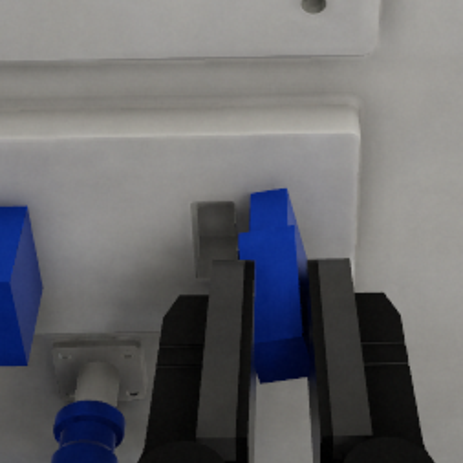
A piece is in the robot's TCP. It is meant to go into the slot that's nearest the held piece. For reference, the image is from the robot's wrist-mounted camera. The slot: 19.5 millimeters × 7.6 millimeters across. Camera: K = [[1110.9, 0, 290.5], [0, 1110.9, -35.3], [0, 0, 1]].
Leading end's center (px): [279, 228]
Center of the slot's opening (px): [214, 242]
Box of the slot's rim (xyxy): [190, 202, 238, 279]
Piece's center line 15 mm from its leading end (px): [280, 298]
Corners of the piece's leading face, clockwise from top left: [249, 193], [286, 187], [308, 261], [272, 266]
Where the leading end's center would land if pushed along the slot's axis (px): [279, 220]
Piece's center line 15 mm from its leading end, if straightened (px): [281, 298]
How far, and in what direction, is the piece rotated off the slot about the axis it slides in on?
11 degrees counterclockwise
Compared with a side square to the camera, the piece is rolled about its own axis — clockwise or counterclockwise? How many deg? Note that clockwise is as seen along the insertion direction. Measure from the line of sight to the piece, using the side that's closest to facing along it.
11° counterclockwise
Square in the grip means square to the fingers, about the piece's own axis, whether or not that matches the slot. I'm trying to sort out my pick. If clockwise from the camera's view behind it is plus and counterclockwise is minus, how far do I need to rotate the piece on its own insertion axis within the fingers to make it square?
12°
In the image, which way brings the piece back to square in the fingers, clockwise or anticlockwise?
clockwise
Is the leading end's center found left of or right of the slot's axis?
Right
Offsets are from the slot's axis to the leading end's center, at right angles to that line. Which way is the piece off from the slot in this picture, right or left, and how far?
Right, 11.2 mm
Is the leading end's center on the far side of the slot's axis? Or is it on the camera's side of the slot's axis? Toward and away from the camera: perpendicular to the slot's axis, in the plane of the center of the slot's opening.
Camera's side
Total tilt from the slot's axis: 1°
